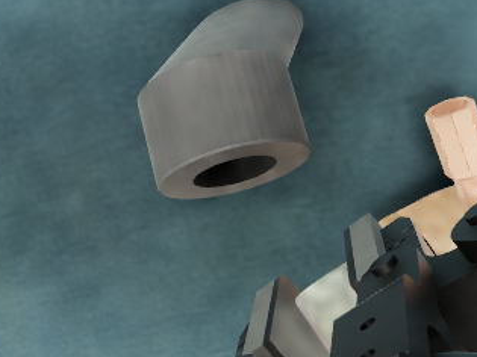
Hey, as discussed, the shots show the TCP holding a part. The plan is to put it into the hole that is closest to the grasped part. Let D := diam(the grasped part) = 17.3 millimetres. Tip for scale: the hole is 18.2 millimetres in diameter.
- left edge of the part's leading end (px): (292, 299)
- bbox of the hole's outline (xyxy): [192, 155, 276, 187]
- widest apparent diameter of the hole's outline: 86 px
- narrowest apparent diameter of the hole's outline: 24 px

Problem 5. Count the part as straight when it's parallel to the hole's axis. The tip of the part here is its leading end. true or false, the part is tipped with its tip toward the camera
true

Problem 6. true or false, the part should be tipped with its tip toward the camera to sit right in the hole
false
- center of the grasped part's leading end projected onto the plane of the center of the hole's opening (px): (295, 162)

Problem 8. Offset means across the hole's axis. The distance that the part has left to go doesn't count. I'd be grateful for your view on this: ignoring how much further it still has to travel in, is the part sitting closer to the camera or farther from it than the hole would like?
farther

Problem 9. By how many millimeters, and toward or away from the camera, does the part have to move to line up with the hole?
5.6 mm toward the camera.
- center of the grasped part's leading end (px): (327, 276)
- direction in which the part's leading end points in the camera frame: [-0.55, -0.83, 0.05]
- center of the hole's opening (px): (235, 171)
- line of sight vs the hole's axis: 73.8°

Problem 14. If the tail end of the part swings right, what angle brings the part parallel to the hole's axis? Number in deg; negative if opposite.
-18.6

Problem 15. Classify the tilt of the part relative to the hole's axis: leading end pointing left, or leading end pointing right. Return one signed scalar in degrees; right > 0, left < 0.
-18.6
